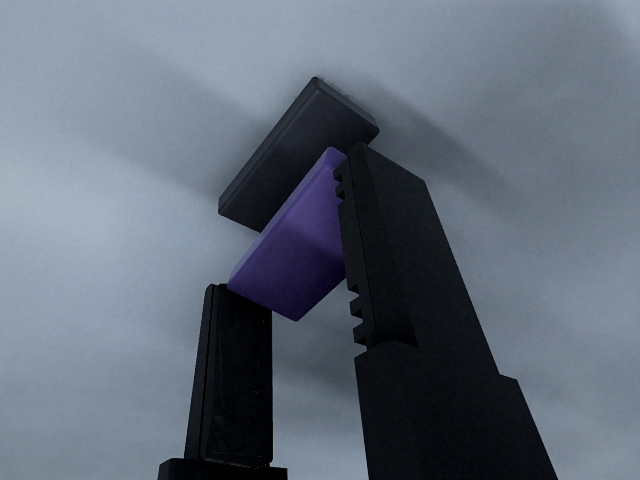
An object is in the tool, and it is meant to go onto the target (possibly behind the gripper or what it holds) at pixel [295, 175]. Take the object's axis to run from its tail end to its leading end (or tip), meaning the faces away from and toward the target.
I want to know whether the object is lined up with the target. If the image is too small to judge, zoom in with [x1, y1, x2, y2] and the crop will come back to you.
[160, 60, 500, 400]
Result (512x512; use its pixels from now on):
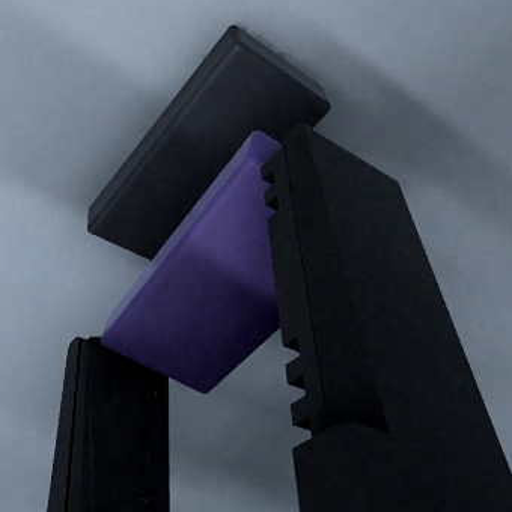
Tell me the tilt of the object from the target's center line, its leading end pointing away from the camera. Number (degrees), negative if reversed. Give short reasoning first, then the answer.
Leading end at (230, 264)
10 mm back along its center line: (220, 315)
If it were straight, that would be at (238, 316)
The difference has a component of 2.4 px towards the camera
At about 4.92 px/mm, that's 2.4 / 4.92 = 0.5 mm
Its tail end leans asin(0.5 / 10) = 3° that way, so its leading end points away from the camera
So: 3
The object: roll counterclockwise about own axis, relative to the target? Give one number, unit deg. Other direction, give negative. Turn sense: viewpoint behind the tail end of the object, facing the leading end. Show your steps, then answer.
Across its leading end, its midline runs from (171, 232) to (285, 295)
Matched to the target, that would run from (175, 228) to (281, 298)
So it's rolled about 6° counterclockwise
So: 6
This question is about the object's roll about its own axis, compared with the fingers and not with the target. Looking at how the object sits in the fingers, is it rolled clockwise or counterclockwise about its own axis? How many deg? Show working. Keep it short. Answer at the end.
Across its leading end, its midline runs from (171, 232) to (285, 295)
Square in the fingers, that would run from (175, 228) to (281, 299)
So it's rolled about 6° counterclockwise
So: 6° counterclockwise
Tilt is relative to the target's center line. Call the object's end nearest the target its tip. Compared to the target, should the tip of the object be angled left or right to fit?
Left.
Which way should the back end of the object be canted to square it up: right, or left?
It should be canted right.
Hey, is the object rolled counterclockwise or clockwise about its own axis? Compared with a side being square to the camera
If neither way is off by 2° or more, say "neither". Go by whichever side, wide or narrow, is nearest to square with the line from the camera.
clockwise
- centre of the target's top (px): (203, 174)
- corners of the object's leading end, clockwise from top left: (255, 124), (381, 204), (212, 365), (108, 313)
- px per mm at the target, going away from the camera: 4.9
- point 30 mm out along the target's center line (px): (222, 308)
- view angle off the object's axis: 43°
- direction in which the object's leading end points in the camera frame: [0.12, -0.68, 0.72]
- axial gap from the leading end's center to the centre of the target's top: 21.0 mm
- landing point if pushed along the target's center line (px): (216, 177)
